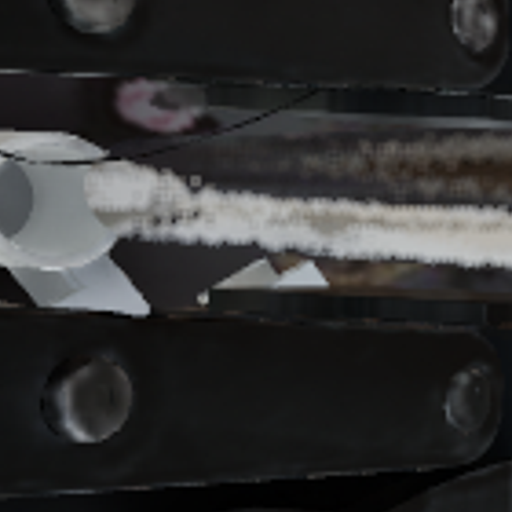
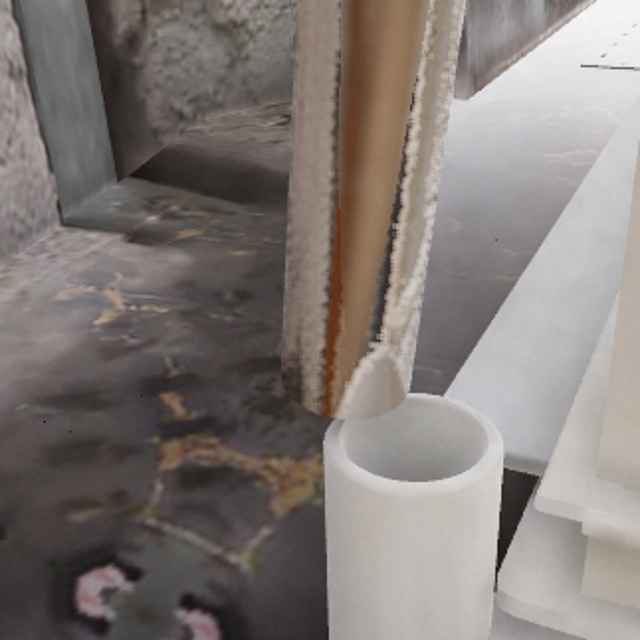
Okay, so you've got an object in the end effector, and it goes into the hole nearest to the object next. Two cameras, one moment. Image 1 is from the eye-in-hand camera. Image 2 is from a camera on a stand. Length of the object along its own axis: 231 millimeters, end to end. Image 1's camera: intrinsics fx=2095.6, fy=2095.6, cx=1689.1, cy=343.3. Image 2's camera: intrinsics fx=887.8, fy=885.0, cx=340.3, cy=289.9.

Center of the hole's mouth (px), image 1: (52, 200)
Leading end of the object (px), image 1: (147, 189)
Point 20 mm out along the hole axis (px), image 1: (115, 204)
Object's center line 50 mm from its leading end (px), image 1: (247, 192)
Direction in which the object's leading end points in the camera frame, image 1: [-0.75, -0.06, 0.65]
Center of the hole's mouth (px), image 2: (413, 436)
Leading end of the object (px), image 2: (345, 377)
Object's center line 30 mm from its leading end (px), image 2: (367, 146)
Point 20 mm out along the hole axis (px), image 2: (417, 274)
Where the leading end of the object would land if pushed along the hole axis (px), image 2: (346, 399)
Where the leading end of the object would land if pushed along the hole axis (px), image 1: (137, 189)
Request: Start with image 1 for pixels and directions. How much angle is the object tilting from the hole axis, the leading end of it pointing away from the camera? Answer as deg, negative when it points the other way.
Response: 10
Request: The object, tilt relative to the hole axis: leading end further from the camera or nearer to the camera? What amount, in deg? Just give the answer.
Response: Further, 10°
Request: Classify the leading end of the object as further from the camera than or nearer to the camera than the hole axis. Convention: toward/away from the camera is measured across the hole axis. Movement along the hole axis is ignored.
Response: Further
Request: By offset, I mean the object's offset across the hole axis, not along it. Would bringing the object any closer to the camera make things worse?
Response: No
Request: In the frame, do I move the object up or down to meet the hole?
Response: down
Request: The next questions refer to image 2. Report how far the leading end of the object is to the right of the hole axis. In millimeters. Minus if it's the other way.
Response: -8
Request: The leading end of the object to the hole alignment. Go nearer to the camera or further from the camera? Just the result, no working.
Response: Nearer
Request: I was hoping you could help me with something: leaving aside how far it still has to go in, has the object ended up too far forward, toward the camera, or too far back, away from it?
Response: back
